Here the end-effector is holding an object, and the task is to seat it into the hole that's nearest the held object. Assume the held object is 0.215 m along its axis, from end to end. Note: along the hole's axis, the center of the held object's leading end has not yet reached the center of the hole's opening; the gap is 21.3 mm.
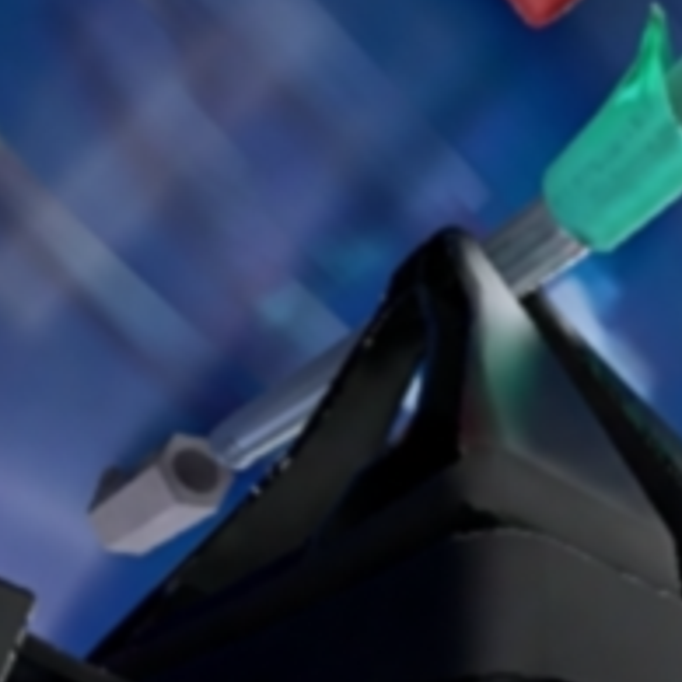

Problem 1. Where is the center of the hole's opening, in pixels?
[195, 471]
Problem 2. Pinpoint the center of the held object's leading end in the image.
[227, 449]
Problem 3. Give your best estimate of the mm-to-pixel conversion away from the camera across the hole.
3.5
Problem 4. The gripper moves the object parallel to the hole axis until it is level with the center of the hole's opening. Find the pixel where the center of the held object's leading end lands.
[182, 481]
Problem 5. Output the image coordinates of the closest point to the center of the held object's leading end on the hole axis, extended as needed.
[240, 439]
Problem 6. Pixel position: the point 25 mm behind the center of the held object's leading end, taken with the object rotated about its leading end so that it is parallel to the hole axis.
[291, 403]
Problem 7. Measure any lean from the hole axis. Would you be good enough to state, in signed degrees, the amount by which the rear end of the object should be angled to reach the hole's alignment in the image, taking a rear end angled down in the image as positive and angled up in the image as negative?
-2°
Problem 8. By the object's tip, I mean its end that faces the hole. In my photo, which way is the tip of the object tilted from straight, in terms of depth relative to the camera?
Away from the camera
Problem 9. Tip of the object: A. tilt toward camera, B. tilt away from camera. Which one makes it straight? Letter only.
A
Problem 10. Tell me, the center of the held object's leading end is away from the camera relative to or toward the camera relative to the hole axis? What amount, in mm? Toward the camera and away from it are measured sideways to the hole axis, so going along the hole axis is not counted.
toward, 4.6 mm
